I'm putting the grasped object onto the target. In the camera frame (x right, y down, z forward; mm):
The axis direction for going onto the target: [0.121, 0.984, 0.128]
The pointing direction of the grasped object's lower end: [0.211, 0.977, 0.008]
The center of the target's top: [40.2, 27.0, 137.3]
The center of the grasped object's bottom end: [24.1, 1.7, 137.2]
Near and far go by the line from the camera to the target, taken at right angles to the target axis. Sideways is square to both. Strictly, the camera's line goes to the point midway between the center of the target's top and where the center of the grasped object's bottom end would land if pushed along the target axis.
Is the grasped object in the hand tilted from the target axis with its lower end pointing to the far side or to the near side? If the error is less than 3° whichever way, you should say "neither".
Near side
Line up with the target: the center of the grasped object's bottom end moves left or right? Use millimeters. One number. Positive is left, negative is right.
-13
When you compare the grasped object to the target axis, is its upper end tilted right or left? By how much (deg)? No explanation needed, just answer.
Left, 7°
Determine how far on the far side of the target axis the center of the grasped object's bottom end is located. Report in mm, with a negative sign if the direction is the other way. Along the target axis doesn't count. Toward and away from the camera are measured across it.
0
